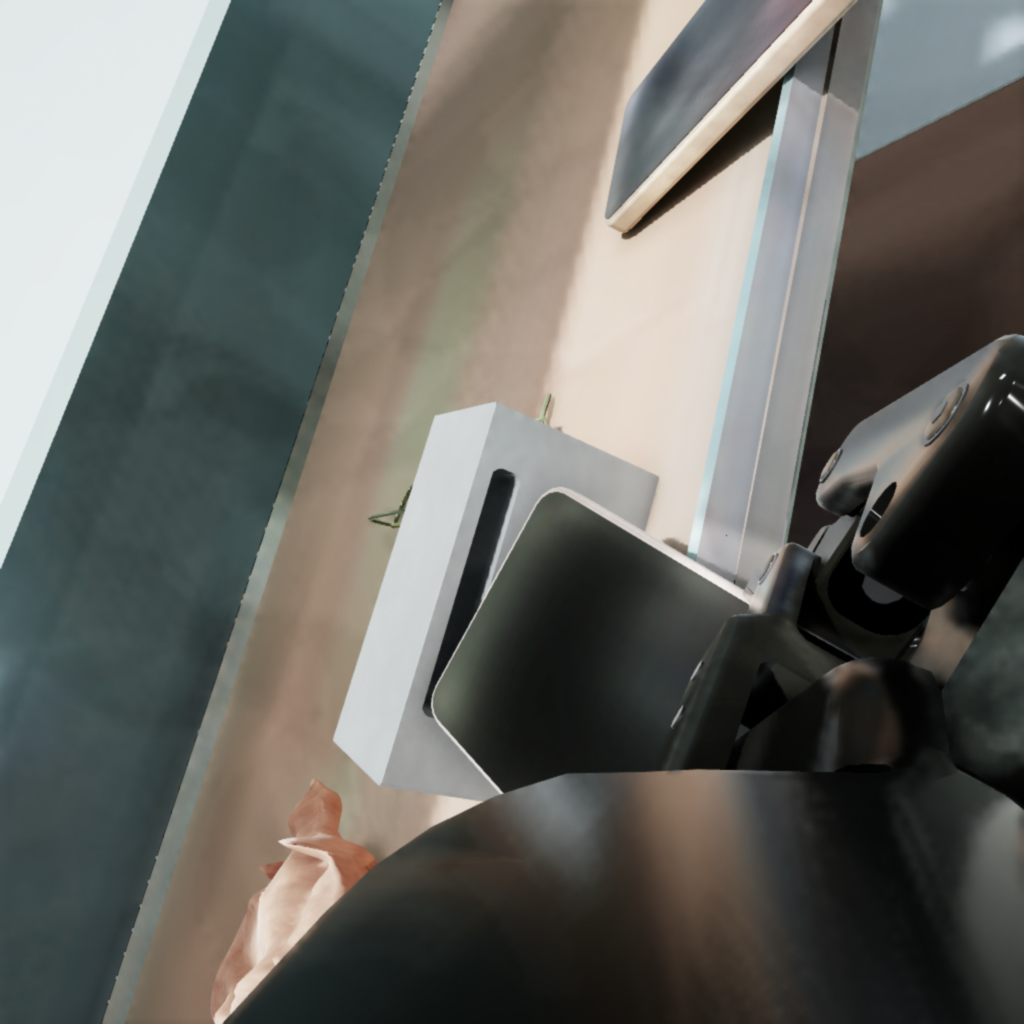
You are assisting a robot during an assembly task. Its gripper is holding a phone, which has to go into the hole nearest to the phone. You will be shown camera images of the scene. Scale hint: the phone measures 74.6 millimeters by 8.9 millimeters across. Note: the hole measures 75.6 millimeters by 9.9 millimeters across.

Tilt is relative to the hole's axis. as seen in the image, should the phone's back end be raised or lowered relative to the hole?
it should be raised.
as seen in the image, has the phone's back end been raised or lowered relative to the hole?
it's been lowered.
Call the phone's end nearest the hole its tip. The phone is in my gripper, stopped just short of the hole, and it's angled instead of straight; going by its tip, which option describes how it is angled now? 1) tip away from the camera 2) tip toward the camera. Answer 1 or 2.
2
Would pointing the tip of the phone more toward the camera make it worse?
Yes
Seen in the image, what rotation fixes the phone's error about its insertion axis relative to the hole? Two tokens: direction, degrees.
anticlockwise 2
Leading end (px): (492, 596)
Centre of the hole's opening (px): (472, 591)
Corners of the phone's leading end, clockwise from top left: (541, 487), (558, 496), (446, 699), (425, 696)
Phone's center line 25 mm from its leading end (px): (548, 643)
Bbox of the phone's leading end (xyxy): [425, 487, 558, 699]
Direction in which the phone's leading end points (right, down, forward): [-0.60, -0.40, 0.69]
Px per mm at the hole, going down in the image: 3.4
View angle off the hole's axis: 28°
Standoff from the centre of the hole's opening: 12 mm
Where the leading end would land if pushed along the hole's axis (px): (473, 592)
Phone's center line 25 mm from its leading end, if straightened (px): (538, 608)
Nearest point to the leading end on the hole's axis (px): (491, 596)
